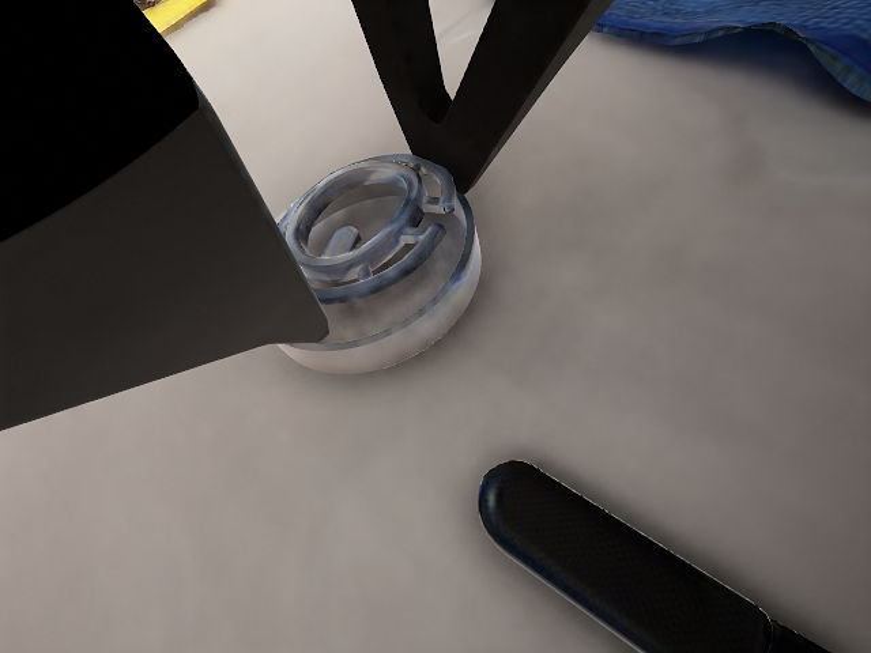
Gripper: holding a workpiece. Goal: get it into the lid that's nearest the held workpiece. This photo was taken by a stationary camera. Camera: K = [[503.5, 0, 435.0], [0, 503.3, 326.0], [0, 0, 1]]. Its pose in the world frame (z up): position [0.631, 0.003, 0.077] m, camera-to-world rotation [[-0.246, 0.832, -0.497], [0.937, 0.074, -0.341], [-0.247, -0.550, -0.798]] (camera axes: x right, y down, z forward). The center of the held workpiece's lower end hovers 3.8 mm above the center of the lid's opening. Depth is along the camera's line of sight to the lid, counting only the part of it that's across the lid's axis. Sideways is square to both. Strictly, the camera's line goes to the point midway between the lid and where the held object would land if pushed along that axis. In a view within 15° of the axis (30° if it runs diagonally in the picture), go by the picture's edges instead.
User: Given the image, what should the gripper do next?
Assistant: Swing the workpiece's top 2.7 degrees right and 5.9 degrees closer to the camera, pivoting on its leading end. Shift the workpiece 3.6 mm left. Then slide it straight in.
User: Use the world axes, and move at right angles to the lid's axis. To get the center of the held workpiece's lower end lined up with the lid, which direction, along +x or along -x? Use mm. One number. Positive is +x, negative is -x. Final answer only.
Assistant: 2.2
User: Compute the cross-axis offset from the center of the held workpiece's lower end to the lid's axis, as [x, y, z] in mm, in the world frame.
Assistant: [2.2, -2.8, 0.0]
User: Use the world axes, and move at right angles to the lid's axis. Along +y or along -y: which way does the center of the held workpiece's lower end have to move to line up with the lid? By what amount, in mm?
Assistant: -y, 2.8 mm
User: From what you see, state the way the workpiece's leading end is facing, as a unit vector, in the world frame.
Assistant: [0.05, 0.10, -0.99]
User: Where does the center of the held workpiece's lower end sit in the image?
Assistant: (364, 224)
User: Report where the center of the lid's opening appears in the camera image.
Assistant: (355, 247)
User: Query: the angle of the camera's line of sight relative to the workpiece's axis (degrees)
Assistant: 56.6 degrees
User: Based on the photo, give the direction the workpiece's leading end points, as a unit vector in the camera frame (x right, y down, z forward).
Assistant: [0.33, 0.60, 0.73]
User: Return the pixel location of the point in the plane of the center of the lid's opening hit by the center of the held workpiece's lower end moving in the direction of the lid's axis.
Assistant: (371, 238)
